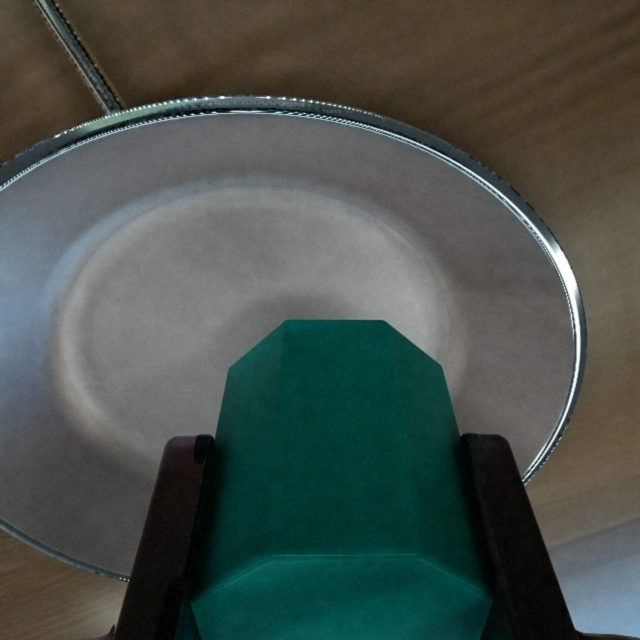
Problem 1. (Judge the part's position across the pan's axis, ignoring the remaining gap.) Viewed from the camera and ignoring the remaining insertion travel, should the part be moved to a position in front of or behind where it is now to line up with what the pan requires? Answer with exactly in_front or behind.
behind
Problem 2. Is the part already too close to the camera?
Yes
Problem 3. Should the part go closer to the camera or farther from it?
Farther
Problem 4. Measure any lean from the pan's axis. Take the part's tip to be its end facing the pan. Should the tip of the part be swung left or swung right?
It should be swung left.
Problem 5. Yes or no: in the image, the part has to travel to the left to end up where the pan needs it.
Yes
